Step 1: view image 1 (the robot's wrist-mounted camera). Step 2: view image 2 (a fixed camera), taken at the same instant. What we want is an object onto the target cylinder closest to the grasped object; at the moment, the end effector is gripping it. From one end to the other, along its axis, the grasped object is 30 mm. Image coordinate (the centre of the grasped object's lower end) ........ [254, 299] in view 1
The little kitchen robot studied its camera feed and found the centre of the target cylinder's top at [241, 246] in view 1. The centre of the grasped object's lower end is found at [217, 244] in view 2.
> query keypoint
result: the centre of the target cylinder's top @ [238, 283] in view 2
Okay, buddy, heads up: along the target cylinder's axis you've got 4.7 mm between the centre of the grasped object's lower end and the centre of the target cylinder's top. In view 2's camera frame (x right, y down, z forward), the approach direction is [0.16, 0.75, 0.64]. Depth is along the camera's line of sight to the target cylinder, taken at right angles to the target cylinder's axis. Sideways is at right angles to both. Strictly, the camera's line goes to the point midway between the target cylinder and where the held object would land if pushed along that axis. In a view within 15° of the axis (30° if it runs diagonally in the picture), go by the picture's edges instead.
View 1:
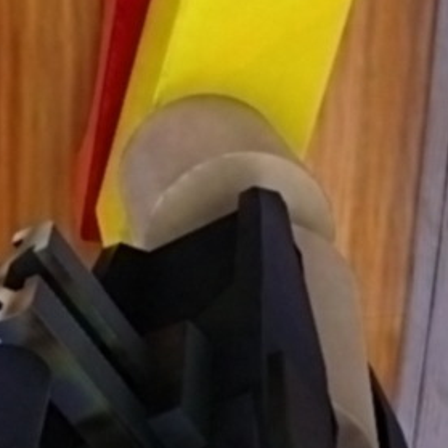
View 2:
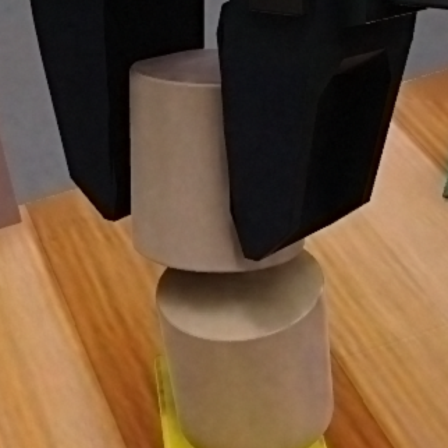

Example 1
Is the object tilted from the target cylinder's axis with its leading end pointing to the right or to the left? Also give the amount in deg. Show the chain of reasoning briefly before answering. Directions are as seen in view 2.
Leading end at [217, 244]
20 mm back along its center line: [219, 127]
If it were straight, that would be at [203, 143]
The difference has a component of 18.1 px to the right
At about 6.25 px/mm, that's 18.1 / 6.25 = 2.9 mm
Its tail end leans asin(2.9 / 20) = 8° that way, so its leading end points to the left
Answer: left, 8 deg

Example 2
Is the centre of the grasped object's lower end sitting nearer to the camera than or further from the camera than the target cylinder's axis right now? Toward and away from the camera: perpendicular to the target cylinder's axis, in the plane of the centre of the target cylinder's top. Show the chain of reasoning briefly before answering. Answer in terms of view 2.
View 2: leading end at [217, 244], target cylinder at [238, 283]
View 1: leading end at [254, 299], target cylinder at [241, 246]
Let g be the gap along the axis, d the offset away from view 2's camera, and s the offset to the right in view 2
s ≈ -2.6 mm
In view 2 it looks 7.1 mm out along the axis: 0.79 g + 0.62 d = 7.1
In view 1 it looks -1.9 mm across the axis (right is positive): -0.69 d - 0.73 s = -1.9
Solving: g = 4.7 mm, d = 5.5 mm
Answer: further

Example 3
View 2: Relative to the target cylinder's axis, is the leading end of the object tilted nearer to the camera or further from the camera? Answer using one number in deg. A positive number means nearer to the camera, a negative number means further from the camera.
+17
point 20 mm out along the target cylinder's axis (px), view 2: [225, 184]
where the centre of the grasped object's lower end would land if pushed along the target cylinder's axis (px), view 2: [220, 266]
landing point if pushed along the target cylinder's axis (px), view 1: [246, 284]

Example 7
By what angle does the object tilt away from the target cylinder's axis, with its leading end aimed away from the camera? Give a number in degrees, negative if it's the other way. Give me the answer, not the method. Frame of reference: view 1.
-7

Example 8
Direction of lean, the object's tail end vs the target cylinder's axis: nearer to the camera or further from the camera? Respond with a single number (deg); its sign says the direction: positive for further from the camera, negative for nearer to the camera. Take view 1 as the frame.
+7
